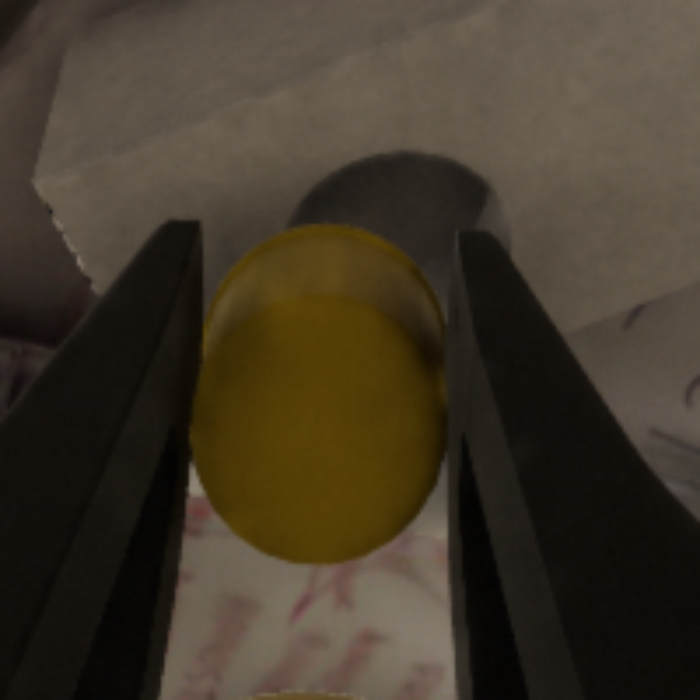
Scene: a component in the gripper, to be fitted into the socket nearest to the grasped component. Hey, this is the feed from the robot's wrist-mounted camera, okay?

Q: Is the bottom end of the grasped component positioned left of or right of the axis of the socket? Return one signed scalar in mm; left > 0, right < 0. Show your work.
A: Leading end at [325, 350], socket at [397, 252]
Gap along the axis ≈ 13.6 mm
Pushed straight in, it lands at [316, 251]
Its miss has a component of 80.3 px left
Scale that way ≈ 10.15 px/mm
Offset = 80.3 / 10.15 = 7.9 mm
So: 7.9
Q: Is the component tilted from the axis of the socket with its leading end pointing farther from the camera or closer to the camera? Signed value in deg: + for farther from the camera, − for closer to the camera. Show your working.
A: If it were straight, the component would be seen about 41° from end-on
It's seen about 17° from end-on
Its back end leans 41 - 17 = 24° closer to the camera, so its leading end points farther from the camera
So: 24
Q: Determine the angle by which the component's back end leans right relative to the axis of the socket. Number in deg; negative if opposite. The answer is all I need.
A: -2
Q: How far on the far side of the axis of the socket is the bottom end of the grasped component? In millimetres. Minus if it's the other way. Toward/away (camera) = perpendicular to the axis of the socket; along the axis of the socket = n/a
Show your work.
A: Leading end at [325, 350], socket at [397, 252]
Gap along the axis ≈ 13.6 mm
Pushed straight in, it lands at [316, 251]
Its miss has a component of 14.9 px closer to the camera
Scale that way ≈ 8.49 px/mm
Offset = 14.9 / 8.49 = 1.8 mm
So: -1.8
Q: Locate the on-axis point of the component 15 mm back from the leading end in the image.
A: [320, 413]
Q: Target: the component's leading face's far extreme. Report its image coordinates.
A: [340, 480]
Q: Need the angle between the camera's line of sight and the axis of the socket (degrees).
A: 38 degrees
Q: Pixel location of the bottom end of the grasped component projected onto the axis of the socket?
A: [415, 351]
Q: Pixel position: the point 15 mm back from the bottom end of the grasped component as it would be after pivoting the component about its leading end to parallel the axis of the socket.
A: [337, 490]
